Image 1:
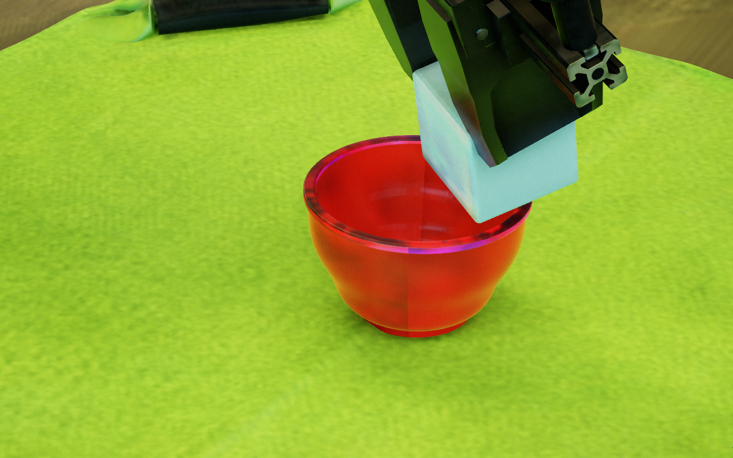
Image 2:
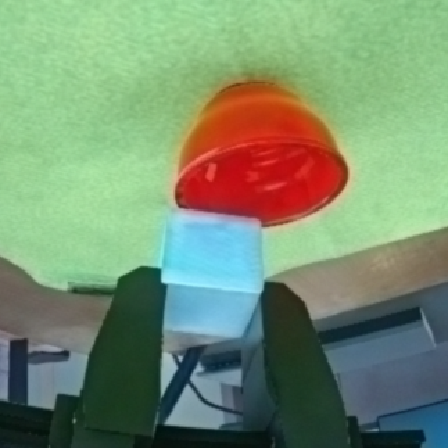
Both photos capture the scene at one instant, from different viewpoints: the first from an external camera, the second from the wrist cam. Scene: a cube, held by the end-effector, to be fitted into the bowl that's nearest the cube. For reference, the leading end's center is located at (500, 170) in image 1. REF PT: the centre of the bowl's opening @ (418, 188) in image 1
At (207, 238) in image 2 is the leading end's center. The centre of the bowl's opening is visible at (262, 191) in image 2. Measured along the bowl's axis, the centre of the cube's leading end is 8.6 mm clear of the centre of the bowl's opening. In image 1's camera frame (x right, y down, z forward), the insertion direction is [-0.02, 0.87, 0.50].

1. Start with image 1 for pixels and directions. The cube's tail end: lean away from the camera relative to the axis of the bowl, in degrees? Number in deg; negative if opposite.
-14
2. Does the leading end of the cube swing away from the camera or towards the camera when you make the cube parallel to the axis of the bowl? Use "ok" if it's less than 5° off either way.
towards
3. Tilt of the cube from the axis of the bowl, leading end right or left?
right
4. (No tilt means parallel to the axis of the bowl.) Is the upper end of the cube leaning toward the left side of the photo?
Yes
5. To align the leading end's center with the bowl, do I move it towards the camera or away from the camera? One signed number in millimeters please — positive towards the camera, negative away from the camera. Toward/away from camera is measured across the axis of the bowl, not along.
-6.6
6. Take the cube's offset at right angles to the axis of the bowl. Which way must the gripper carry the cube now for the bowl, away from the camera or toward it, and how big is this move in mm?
Away from the camera, 6.6 mm.
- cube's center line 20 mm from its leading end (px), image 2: (205, 301)
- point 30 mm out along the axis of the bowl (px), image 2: (279, 297)
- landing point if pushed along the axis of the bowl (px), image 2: (205, 210)
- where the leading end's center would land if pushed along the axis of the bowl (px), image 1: (498, 207)
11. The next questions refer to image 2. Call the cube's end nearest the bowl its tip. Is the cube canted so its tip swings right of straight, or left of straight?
Right
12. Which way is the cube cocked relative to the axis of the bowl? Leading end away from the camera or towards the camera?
away
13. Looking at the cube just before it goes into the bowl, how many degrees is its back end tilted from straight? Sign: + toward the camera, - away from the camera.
+15°
